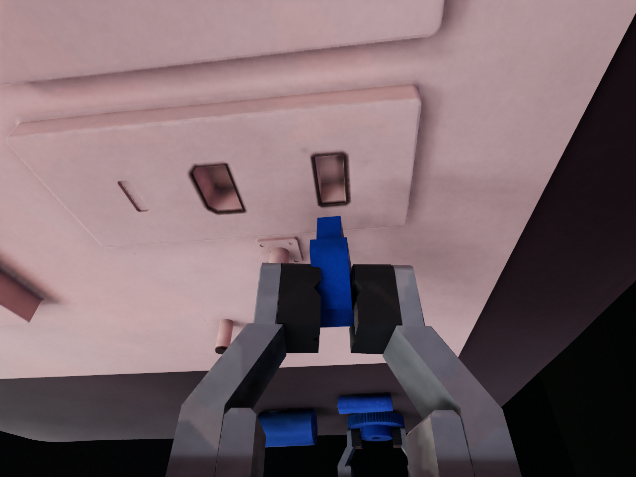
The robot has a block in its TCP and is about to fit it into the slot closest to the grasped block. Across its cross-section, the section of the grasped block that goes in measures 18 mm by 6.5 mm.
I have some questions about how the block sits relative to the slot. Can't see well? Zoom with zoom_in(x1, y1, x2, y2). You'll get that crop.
zoom_in(210, 170, 480, 440)
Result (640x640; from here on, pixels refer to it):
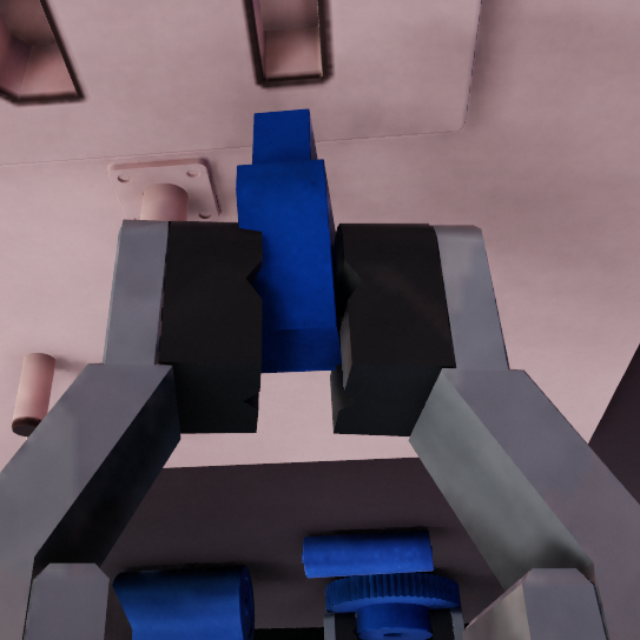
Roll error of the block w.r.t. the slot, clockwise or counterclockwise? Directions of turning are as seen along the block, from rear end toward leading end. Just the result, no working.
counterclockwise
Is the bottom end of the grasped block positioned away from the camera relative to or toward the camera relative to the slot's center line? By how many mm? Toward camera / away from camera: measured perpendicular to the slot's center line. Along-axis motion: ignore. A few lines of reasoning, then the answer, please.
Leading end at (291, 159), slot at (287, 27)
Gap along the axis ≈ 20.4 mm
Pushed straight in, it lands at (286, 44)
Its miss has a component of 16.7 px away from the camera
Scale that way ≈ 5.54 px/mm
Offset = 16.7 / 5.54 = 3.0 mm
Answer: 3.0 mm away
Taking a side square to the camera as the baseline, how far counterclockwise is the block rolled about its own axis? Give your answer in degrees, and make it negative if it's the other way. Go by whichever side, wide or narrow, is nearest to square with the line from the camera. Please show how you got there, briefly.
Across its leading end, its midline runs from (265, 162) to (317, 157)
Square to the camera, that would run from (265, 160) to (317, 159)
So it's rolled about 6° counterclockwise
Answer: +6
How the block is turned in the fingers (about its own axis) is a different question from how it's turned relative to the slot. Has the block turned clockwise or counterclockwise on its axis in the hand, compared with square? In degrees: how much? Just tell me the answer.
11° counterclockwise
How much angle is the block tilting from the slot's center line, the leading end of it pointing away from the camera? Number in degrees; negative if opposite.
0
